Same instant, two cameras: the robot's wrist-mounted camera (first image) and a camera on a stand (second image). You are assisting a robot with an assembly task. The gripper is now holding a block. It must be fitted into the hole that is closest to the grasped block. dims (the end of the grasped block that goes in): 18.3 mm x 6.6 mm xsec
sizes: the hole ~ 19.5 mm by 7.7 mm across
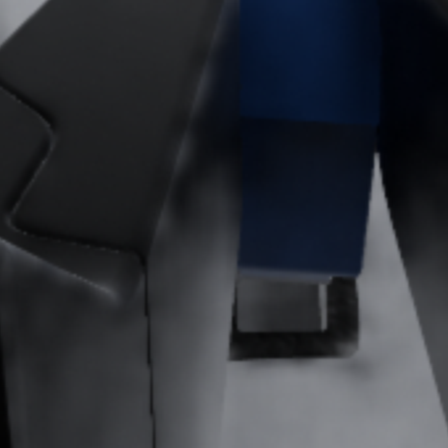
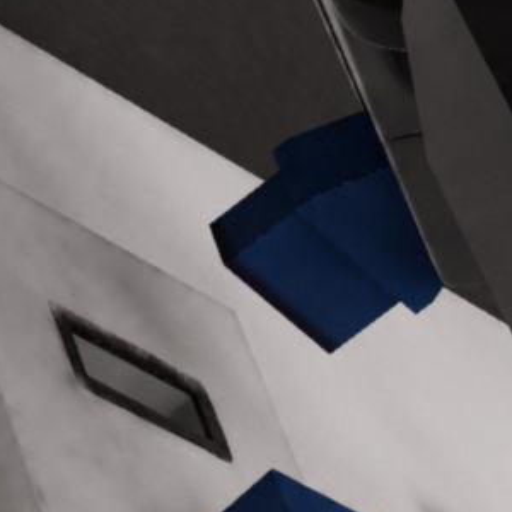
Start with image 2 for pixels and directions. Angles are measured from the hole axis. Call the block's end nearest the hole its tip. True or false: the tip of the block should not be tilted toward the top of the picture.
True
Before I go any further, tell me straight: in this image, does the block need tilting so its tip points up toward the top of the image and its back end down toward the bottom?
No
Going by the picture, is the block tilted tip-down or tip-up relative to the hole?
tip-up
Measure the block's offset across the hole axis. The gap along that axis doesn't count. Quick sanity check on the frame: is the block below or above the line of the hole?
Below
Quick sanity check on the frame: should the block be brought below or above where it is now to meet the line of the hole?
Above
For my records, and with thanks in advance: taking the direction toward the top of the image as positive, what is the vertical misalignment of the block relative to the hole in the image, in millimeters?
-1.6 mm
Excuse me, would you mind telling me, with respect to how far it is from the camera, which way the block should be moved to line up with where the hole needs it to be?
Nearer the camera
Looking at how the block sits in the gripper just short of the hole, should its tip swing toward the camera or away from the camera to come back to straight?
Its tip should swing 5° away from the camera.
